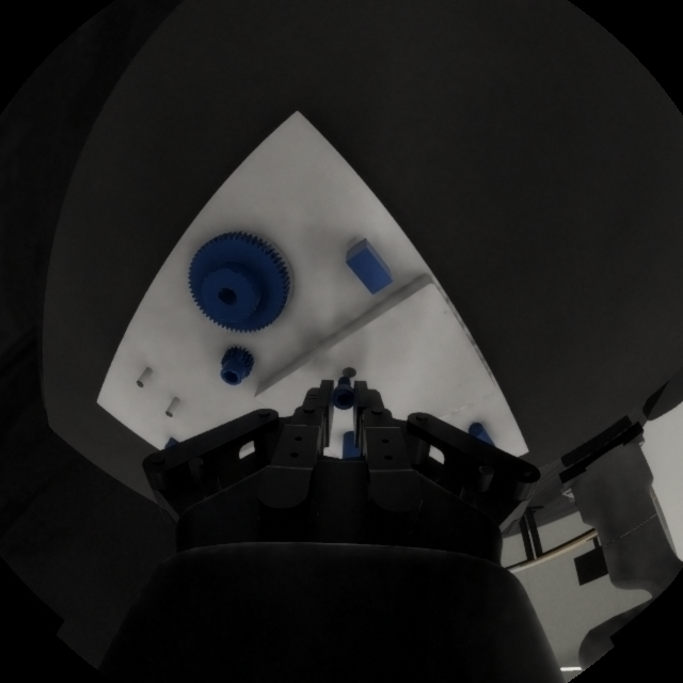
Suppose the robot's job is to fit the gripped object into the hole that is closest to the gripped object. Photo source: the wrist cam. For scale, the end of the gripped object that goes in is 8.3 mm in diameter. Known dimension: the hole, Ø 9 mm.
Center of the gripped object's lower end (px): (344, 382)
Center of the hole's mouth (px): (349, 372)
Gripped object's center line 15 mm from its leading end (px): (343, 390)
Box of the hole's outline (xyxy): [342, 367, 356, 377]
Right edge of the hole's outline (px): (356, 373)
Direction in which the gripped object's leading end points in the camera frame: [0.03, -0.21, 0.98]
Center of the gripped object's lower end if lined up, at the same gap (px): (349, 377)
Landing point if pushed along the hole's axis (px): (344, 377)
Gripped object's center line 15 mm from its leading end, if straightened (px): (343, 399)
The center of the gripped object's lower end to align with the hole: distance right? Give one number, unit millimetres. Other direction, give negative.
+2.8
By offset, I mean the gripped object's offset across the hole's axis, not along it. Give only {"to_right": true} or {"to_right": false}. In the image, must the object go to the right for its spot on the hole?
{"to_right": true}
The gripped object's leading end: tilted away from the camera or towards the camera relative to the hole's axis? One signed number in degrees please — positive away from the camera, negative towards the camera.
+24
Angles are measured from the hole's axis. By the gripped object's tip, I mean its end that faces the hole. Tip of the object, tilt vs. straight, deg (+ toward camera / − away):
-24°
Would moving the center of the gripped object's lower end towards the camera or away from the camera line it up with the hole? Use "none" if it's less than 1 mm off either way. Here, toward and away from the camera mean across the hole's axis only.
Towards
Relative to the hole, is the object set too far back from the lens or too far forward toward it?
Too far back from the lens, 4.8 mm.
